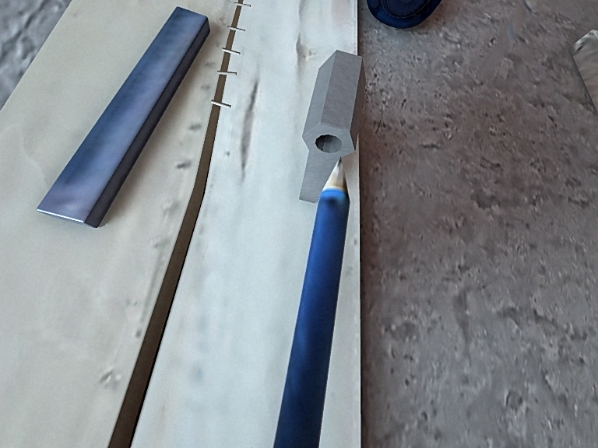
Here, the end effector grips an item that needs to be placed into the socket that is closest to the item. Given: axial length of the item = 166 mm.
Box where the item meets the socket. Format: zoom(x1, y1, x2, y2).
zoom(270, 130, 410, 270)
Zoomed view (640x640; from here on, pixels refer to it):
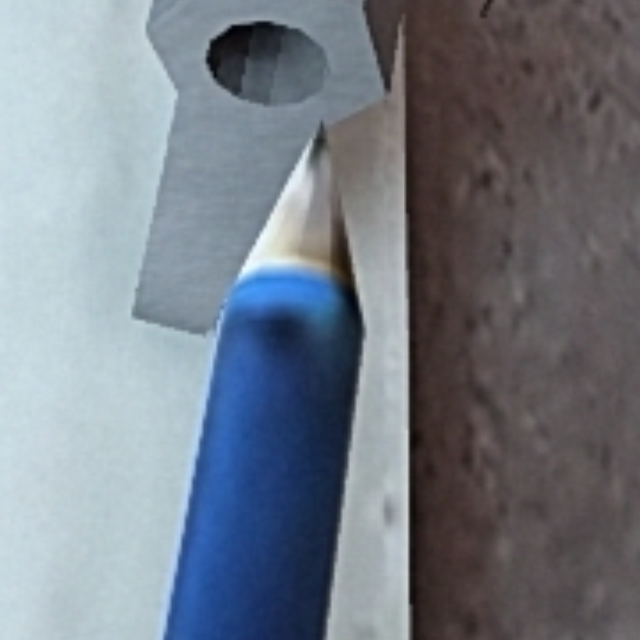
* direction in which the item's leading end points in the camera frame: [0.19, -0.92, 0.34]
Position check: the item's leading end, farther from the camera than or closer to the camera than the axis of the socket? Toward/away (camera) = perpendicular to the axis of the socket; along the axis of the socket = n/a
farther
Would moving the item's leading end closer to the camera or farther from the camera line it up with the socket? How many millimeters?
closer, 3 mm
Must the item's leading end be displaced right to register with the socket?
no
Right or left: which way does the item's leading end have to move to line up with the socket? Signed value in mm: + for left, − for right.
4
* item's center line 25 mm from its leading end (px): [267, 477]
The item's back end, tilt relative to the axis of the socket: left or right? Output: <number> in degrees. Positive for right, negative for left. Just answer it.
1
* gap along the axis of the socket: 1 mm
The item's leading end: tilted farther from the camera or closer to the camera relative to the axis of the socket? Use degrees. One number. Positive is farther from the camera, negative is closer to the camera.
1
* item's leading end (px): [323, 119]
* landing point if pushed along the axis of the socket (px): [326, 101]
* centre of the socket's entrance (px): [267, 65]
